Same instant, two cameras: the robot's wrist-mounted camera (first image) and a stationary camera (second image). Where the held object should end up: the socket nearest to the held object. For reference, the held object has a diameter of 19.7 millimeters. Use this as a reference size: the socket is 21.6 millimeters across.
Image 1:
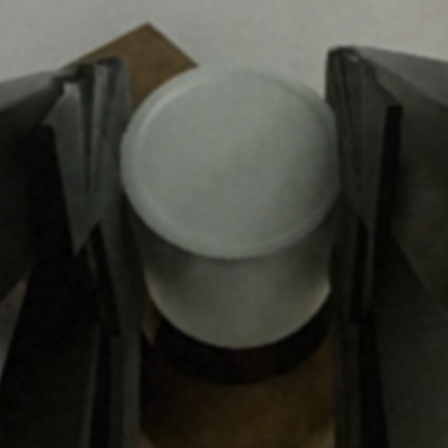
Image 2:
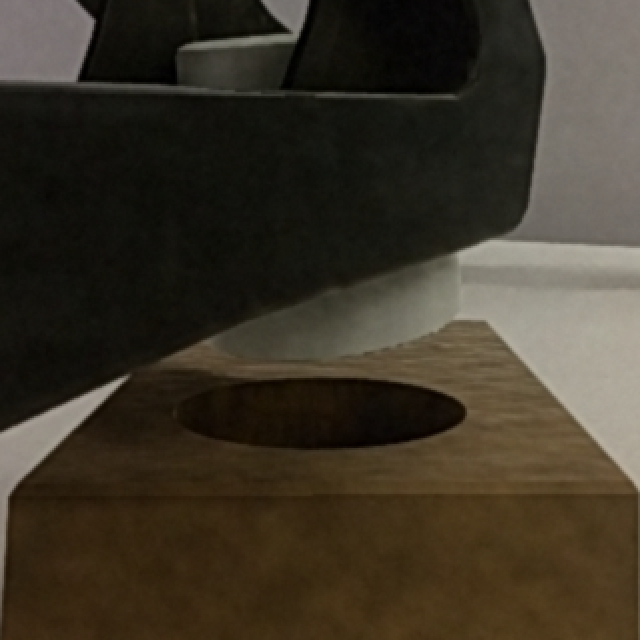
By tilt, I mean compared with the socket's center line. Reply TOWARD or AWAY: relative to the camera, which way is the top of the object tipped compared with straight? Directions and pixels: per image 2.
TOWARD

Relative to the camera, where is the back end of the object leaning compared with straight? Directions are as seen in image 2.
Toward the camera

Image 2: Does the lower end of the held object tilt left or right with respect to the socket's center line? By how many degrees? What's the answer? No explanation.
7° right

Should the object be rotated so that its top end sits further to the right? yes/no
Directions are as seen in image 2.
yes

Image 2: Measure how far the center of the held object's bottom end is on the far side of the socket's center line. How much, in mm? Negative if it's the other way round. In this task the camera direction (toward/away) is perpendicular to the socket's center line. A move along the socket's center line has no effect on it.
0

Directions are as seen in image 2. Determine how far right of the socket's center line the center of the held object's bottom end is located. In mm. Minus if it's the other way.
1
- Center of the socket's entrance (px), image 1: (237, 293)
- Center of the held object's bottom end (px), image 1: (239, 255)
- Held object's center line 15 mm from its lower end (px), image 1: (235, 187)
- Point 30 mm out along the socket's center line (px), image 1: (223, 98)
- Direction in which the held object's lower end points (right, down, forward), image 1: [0.01, 0.47, 0.88]
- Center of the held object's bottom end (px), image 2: (332, 314)
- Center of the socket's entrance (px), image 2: (322, 407)
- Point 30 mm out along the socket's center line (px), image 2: (334, 10)
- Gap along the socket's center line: 7 mm
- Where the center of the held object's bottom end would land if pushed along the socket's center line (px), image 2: (329, 408)
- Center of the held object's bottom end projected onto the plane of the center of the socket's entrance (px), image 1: (241, 291)

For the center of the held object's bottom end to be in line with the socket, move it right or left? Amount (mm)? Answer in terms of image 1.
1 mm left
